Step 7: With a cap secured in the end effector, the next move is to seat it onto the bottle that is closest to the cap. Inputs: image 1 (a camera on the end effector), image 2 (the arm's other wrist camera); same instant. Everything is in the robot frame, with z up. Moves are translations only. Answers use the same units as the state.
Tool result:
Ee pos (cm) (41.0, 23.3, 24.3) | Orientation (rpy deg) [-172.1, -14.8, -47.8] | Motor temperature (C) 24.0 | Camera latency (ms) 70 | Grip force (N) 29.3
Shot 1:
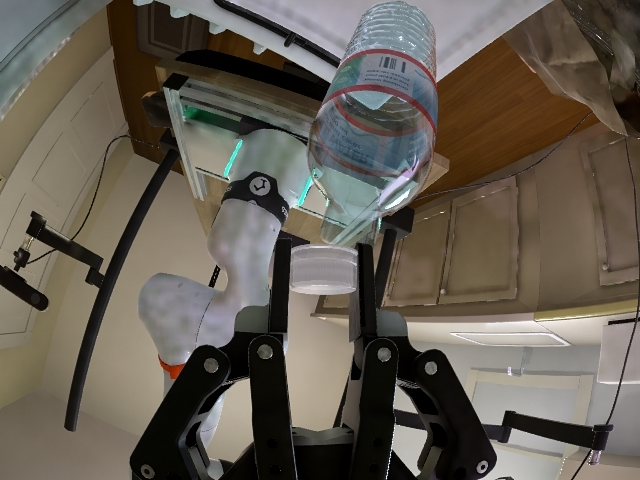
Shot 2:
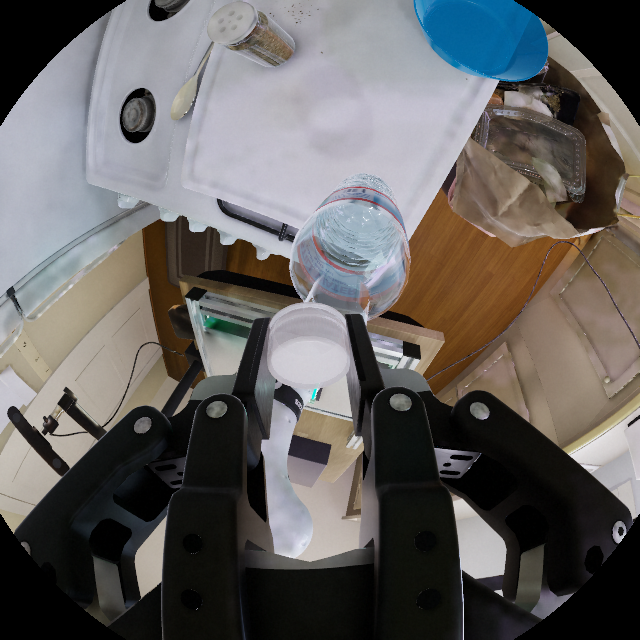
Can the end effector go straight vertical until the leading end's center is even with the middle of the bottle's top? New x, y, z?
(41.0, 23.3, 23.5)
